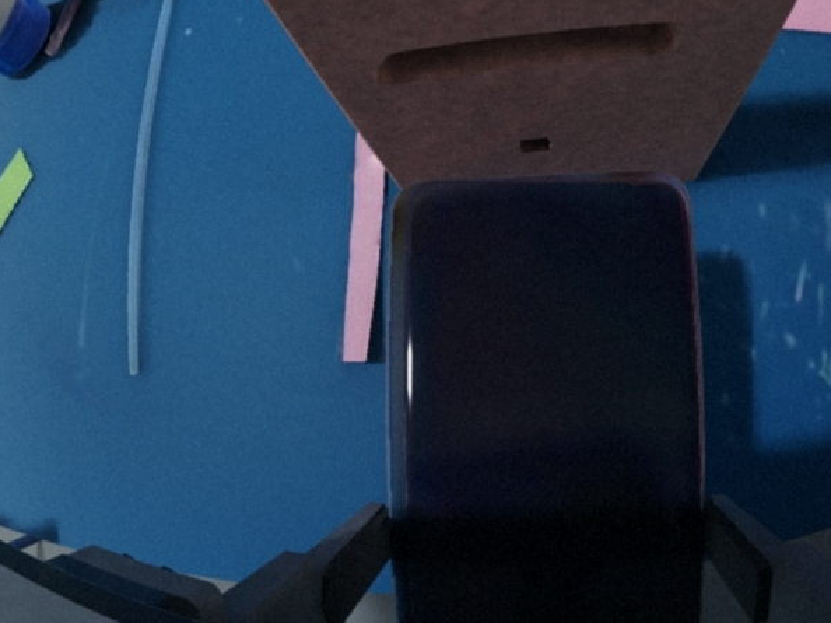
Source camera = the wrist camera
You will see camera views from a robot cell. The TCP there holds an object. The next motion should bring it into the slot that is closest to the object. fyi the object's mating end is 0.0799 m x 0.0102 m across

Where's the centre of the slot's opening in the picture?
(525, 51)
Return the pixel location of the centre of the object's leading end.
(539, 175)
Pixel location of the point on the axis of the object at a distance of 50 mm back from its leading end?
(544, 368)
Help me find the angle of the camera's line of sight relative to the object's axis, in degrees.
69 deg
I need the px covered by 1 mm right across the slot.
3.8
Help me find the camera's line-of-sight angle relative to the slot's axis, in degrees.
55 deg
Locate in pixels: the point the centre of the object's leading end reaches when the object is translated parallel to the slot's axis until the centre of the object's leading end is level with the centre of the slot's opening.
(527, 76)
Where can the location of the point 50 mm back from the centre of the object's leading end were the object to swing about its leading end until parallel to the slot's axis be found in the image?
(561, 366)
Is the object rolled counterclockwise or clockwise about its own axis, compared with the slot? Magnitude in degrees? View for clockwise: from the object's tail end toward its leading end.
Clockwise, 1 deg
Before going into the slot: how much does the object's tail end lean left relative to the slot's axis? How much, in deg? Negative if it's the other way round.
5
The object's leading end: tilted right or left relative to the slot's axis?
Right
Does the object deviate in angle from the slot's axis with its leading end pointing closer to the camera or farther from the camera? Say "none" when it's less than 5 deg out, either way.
none
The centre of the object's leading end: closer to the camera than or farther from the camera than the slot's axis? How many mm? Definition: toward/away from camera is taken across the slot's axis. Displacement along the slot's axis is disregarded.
Farther, 13 mm
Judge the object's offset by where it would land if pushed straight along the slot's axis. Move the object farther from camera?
No
